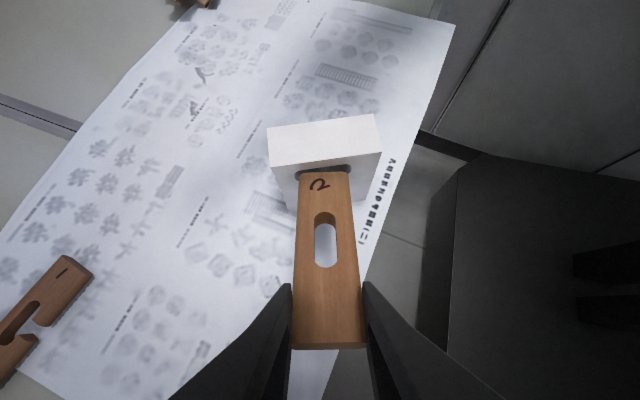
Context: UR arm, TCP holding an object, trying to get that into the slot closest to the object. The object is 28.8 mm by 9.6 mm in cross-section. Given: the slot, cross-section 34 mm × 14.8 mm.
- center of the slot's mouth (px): (323, 173)
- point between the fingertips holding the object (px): (326, 294)
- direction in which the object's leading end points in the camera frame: [-0.01, -0.75, 0.67]
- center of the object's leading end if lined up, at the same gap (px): (323, 178)
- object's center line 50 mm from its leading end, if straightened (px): (337, 264)
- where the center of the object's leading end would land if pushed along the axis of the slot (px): (322, 172)

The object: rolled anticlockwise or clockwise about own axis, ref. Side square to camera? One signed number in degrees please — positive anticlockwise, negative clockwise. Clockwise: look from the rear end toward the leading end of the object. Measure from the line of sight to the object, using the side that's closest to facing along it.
0

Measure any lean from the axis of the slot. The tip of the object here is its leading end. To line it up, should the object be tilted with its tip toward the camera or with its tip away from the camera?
Tilt it 21° with its tip toward the camera.

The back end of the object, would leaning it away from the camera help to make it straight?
Yes

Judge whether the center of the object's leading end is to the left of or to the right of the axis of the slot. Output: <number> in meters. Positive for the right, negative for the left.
-0.0001

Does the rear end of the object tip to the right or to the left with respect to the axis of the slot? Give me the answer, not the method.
left
